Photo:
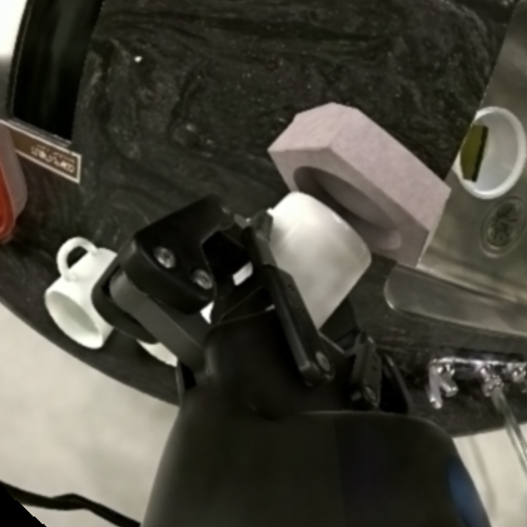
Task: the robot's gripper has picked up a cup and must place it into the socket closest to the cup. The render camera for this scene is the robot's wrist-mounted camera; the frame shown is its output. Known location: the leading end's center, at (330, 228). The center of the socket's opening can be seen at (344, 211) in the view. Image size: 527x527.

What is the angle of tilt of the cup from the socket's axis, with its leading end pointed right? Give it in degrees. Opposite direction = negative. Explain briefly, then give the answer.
Leading end at (330, 228)
30 mm back along its center line: (298, 264)
If it were straight, that would be at (301, 267)
The difference has a component of 3.9 px left
At about 1.66 px/mm, that's 3.9 / 1.66 = 2.3 mm
Its tail end leans asin(2.3 / 30) = 4° that way, so its leading end points right
Answer: +4
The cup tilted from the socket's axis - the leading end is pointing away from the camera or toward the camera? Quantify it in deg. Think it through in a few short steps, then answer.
If it were straight, the cup would be seen about 76° from end-on
It's seen about 75° from end-on
Its tail end leans 76 - 75 = 1° toward the camera, so its leading end points away from the camera
Answer: away, 1°
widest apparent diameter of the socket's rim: 129 px
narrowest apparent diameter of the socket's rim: 43 px
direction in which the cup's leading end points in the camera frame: [0.66, -0.71, 0.26]
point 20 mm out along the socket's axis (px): (323, 241)
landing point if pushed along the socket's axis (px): (335, 221)
